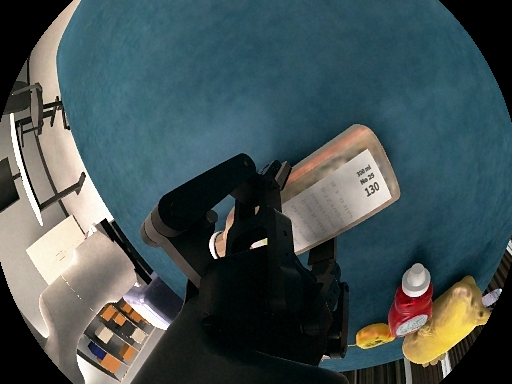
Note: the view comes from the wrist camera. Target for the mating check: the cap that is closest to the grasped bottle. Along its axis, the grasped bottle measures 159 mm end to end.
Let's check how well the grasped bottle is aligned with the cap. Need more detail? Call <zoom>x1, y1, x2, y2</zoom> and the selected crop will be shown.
<zoom>150, 160, 350, 360</zoom>
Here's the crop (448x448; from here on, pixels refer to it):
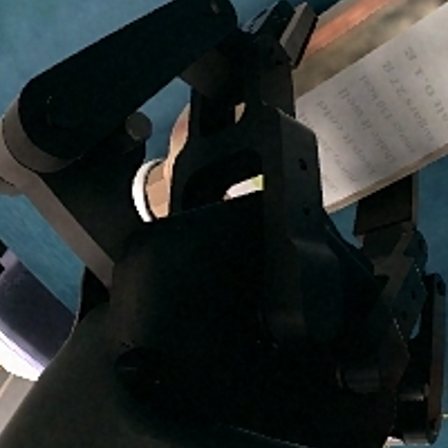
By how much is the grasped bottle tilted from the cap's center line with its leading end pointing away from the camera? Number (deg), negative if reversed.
4
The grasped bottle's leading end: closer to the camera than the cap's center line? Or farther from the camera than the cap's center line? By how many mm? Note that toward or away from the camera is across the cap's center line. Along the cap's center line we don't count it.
closer, 6.2 mm
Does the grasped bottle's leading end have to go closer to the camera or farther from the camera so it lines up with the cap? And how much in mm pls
farther, 6.2 mm
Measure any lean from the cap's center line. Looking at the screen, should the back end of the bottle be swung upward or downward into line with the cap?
downward
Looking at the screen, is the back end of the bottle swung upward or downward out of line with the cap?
upward
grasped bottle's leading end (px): (176, 199)
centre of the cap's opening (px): (172, 200)
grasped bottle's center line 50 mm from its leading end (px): (264, 153)
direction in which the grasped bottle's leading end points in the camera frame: [-0.75, 0.51, 0.41]
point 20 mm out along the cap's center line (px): (206, 191)
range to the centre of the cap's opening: 19.7 cm
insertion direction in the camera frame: [-0.85, 0.35, 0.40]
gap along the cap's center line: 7.1 mm
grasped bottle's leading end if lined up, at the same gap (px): (184, 197)
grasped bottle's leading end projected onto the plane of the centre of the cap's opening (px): (164, 202)
